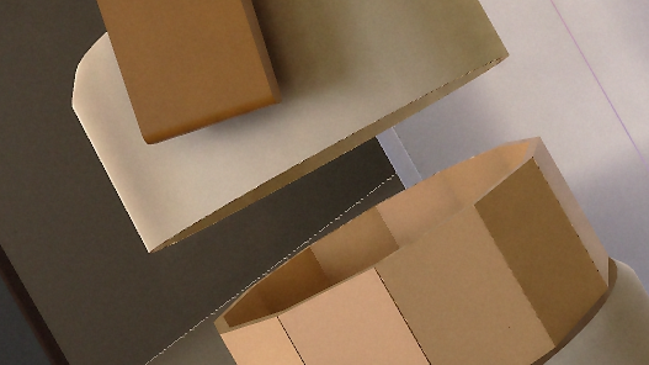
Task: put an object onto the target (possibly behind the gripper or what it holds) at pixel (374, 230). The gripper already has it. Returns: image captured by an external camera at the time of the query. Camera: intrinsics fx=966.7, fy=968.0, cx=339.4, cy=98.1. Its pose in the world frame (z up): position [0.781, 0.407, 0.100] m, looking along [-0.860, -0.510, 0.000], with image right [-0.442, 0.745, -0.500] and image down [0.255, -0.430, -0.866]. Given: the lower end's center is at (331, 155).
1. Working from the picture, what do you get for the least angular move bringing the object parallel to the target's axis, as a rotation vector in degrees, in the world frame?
[-1, 5, 0]
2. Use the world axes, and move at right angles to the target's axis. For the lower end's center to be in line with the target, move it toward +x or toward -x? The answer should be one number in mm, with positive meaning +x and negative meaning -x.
0.0
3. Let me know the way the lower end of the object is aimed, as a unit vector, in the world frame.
[0.08, 0.02, -1.00]
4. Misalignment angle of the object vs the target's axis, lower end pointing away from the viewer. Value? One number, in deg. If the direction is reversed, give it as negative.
-4
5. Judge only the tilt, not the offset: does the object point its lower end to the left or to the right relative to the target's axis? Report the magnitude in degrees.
1 degree left
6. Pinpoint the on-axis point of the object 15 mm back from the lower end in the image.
(276, 52)
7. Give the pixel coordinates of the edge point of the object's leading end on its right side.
(507, 59)
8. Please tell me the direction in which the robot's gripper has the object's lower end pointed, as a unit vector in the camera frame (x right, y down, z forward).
[0.48, 0.87, -0.08]
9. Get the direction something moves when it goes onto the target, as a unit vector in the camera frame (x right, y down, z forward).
[0.50, 0.87, 0.00]
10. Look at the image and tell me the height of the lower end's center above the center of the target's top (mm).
11.0
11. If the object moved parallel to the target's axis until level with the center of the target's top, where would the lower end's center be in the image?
(374, 230)
